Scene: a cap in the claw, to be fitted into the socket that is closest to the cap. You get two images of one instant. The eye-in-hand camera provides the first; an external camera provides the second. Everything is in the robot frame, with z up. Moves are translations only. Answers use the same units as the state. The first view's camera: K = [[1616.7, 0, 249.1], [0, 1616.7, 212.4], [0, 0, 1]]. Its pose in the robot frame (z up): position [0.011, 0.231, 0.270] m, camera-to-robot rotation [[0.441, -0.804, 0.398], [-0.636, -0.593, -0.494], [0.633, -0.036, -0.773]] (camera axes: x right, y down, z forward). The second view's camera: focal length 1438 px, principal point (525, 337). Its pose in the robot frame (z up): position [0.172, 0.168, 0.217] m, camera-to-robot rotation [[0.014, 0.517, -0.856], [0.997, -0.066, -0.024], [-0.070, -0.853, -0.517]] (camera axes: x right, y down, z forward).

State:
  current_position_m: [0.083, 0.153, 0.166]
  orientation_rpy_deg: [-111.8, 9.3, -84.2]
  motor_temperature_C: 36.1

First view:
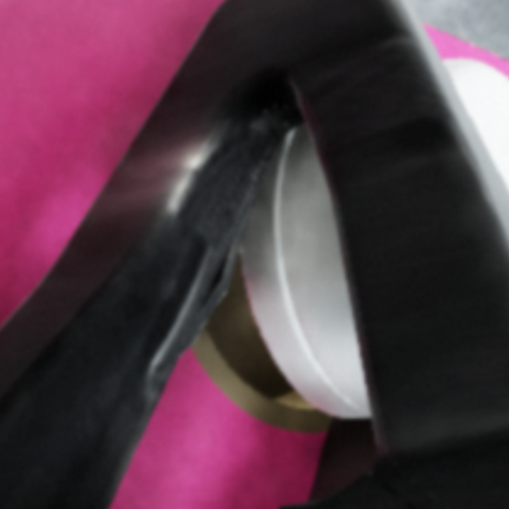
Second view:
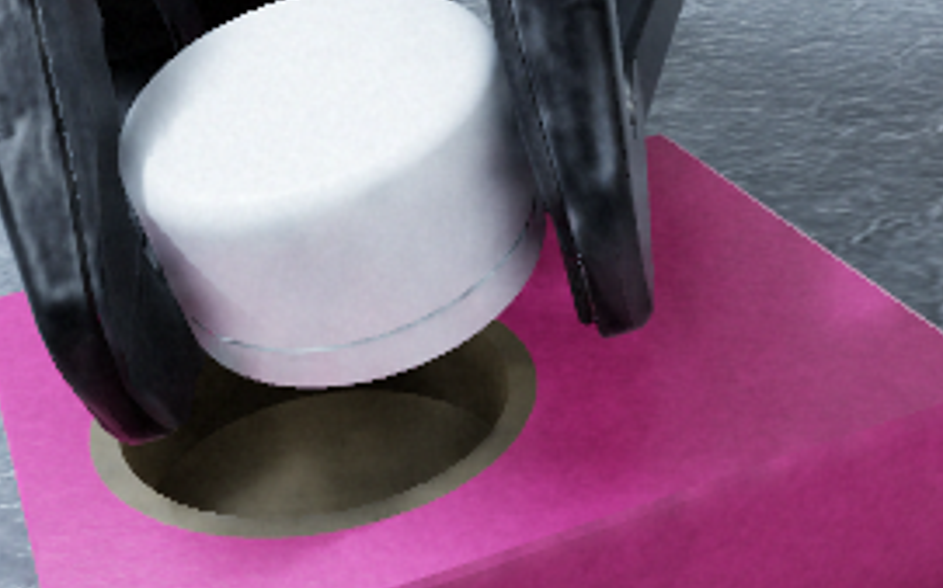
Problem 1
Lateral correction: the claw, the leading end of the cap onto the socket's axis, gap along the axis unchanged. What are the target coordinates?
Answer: [0.088, 0.148, 0.166]
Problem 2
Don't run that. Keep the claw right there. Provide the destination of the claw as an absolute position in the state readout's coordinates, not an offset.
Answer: [0.083, 0.153, 0.166]
